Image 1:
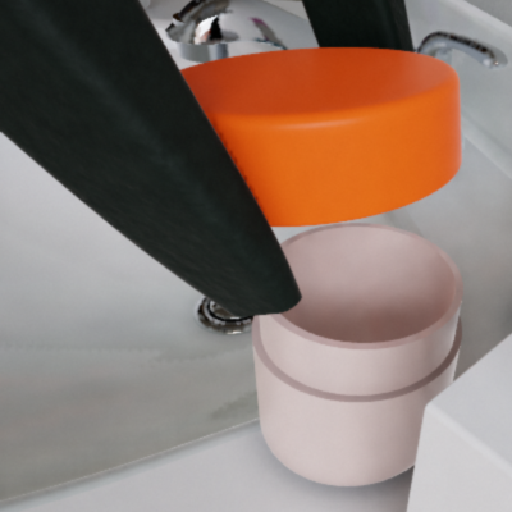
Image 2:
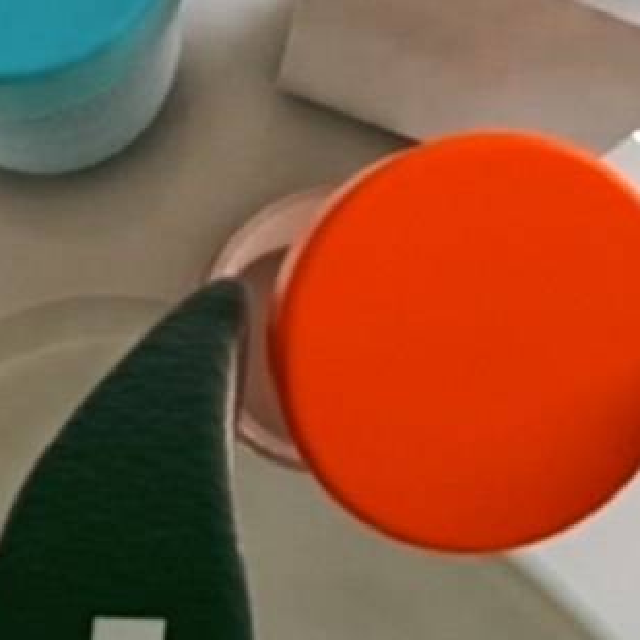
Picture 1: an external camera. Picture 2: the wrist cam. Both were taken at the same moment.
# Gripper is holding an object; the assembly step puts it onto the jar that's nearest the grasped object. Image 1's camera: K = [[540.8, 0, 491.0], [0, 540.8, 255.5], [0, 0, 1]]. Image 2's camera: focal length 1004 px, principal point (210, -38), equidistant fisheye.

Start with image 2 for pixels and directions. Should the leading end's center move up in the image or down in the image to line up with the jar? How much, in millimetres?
up, 5.4 mm
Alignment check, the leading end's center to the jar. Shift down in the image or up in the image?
up
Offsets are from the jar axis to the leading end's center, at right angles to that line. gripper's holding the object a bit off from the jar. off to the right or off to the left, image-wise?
to the right
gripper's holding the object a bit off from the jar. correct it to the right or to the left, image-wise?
to the left
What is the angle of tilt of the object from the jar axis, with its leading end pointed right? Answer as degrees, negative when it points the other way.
1
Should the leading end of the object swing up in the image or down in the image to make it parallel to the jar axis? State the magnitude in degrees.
down, 11°
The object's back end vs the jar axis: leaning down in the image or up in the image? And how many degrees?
down, 11°
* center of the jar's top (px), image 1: (364, 277)
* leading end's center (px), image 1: (325, 163)
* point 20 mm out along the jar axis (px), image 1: (369, 209)
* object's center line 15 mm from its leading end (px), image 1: (312, 87)
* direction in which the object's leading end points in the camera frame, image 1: [0.00, 0.85, 0.52]
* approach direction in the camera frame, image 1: [-0.18, 0.80, 0.56]
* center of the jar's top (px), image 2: (347, 324)
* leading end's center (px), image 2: (462, 334)
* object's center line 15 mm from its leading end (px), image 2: (492, 346)
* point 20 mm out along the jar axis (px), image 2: (368, 311)
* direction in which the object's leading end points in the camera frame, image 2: [-0.01, 0.26, 0.97]
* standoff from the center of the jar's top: 34.8 mm
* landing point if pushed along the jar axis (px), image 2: (409, 352)
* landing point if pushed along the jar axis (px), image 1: (324, 295)
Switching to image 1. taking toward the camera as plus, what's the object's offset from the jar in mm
+7.3 mm
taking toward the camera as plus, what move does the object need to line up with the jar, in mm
-7.3 mm
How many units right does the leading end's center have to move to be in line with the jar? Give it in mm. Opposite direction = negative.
9.5
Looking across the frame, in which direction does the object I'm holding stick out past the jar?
To the left.
